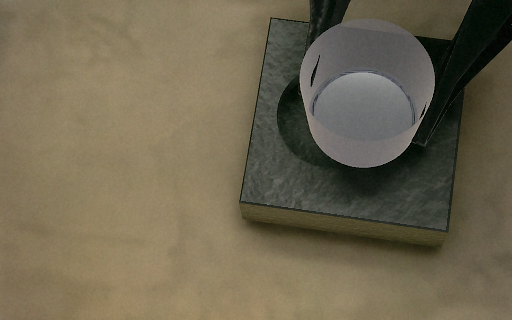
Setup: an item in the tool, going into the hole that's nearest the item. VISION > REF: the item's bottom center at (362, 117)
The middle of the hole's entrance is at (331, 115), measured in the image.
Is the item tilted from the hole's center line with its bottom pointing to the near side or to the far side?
Near side

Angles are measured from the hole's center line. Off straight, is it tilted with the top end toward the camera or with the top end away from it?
Top away

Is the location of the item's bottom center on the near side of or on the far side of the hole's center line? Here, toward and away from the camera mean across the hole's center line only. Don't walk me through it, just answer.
Near side

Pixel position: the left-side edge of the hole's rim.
(276, 110)

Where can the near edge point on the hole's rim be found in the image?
(326, 168)

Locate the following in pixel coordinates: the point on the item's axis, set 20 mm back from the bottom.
(364, 101)

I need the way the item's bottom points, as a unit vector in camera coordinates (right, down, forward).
[0.04, 0.35, 0.94]

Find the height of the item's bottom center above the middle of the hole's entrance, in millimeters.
18.8 mm

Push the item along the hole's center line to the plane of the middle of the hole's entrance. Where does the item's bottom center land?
(361, 130)

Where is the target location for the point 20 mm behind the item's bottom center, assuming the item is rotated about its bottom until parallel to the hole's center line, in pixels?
(364, 103)
